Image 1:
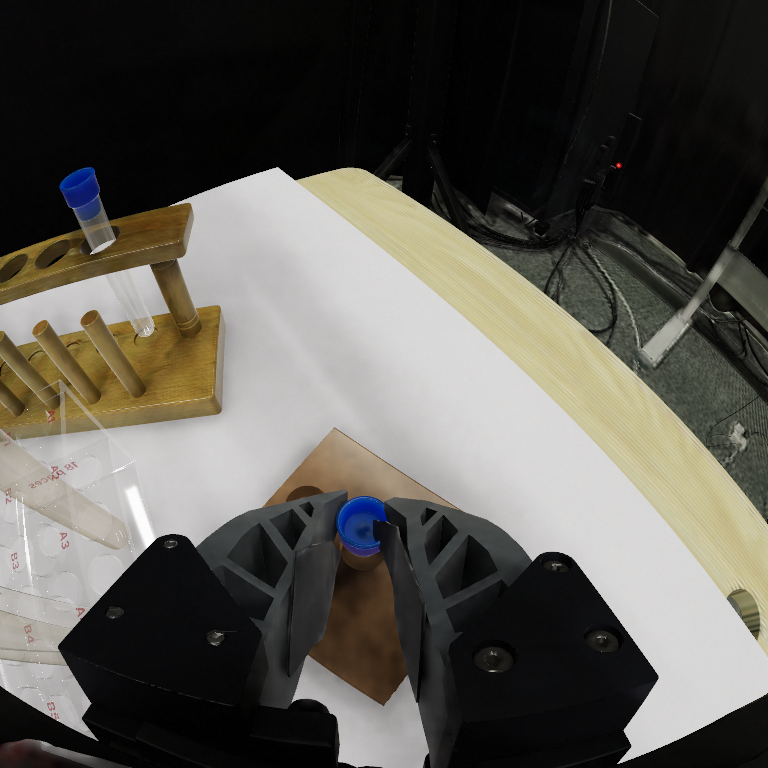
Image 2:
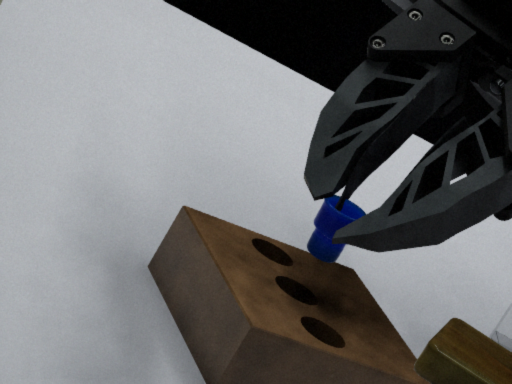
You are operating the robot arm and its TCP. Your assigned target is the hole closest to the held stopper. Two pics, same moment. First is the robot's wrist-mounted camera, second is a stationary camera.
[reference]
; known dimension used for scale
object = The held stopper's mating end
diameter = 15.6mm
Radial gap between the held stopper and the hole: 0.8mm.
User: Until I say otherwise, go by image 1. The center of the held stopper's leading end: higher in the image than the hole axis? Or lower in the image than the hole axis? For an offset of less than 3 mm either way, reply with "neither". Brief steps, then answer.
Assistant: Lower end at (363, 541), hole at (363, 547)
Gap along the axis ≈ 15.2 mm
Pushed straight in, it lands at (363, 550)
Its miss has a component of 2.6 px toward the bottom of the picture
Scale that way ≈ 2.61 px/mm
Offset = 2.6 / 2.61 = 1.0 mm
So: neither
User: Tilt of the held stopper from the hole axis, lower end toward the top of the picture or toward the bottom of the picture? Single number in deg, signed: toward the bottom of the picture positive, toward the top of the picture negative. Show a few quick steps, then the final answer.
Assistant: Lower end at (363, 541)
10 mm back along its center line: (364, 532)
If it were straight, that would be at (363, 534)
The difference has a component of 2.5 px toward the top of the picture
At about 3.1 px/mm, that's 2.5 / 3.1 = 0.8 mm
Its rear end leans asin(0.8 / 10) = 5° that way, so its lower end points toward the bottom of the picture
So: 5
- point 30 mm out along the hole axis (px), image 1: (364, 527)
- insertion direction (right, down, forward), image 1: [-0.06, 0.58, 0.81]
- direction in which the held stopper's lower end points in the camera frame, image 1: [-0.07, 0.64, 0.76]
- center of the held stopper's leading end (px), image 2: (320, 254)
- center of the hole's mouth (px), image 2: (296, 290)
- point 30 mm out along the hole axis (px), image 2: (340, 219)
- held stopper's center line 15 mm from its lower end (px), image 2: (340, 219)
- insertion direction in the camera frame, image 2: [-0.49, 0.82, 0.28]
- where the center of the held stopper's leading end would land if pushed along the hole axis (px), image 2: (298, 290)
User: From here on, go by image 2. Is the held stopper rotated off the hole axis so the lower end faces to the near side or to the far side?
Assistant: far side
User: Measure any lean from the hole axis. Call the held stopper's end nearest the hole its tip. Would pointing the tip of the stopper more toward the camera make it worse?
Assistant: No
